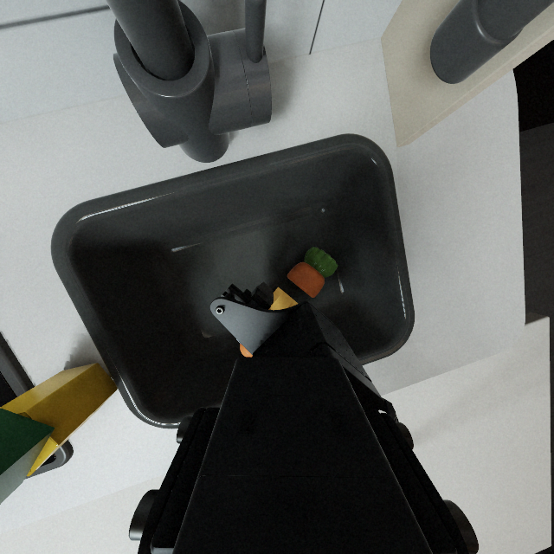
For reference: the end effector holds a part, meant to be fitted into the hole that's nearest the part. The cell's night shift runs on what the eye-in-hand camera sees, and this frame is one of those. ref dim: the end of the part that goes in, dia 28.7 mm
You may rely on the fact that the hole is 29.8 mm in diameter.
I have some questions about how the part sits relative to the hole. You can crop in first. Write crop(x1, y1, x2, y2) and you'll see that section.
crop(200, 240, 330, 370)
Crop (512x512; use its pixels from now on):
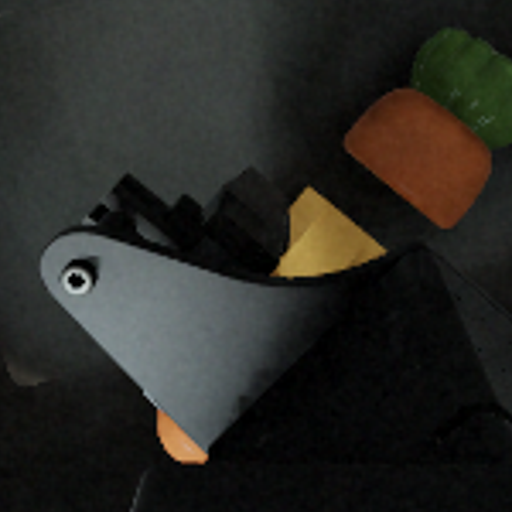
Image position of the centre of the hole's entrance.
[392, 187]
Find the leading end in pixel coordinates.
[358, 227]
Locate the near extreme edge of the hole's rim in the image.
[392, 187]
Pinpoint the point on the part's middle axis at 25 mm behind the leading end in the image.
[291, 309]
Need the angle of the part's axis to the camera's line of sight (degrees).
90
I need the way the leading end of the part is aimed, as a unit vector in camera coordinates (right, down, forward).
[0.64, -0.77, 0.05]
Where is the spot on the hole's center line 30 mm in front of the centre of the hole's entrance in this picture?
[320, 276]
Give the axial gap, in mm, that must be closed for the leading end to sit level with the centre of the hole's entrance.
12 mm
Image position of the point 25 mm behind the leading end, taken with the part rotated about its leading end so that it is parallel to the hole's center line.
[292, 308]
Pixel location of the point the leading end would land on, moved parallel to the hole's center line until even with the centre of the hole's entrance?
[391, 187]
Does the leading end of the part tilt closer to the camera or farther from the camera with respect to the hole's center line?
Farther
